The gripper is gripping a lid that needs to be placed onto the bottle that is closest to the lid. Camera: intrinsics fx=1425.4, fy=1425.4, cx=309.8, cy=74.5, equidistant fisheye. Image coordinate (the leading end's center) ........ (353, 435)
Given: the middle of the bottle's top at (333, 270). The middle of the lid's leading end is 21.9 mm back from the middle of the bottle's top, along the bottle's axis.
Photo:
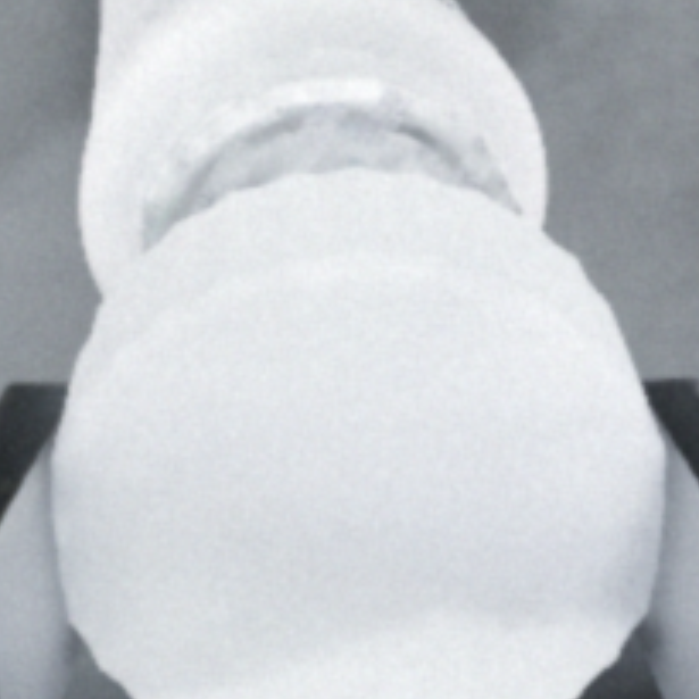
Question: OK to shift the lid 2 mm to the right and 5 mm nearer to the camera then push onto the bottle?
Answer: No. Tilt the lid's back end 4.7° to the right and 7.1° further from the camera, pivoting on its leading end. Then make that move, and guide it straight on.
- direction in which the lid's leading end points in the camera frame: [0.00, -0.25, 0.97]
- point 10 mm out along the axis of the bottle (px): (346, 319)
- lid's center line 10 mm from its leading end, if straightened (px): (369, 501)
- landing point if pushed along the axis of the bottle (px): (325, 316)
